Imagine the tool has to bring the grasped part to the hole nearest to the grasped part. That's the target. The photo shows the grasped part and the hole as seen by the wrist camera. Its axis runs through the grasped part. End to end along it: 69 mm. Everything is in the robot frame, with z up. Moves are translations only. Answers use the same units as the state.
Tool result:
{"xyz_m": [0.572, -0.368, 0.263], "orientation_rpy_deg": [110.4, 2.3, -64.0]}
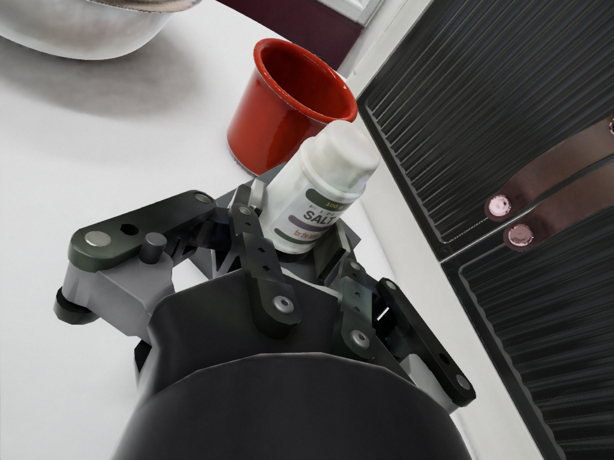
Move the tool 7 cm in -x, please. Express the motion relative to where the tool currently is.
[-0.070, 0.000, 0.000]

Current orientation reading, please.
[110.4, 2.3, -64.0]
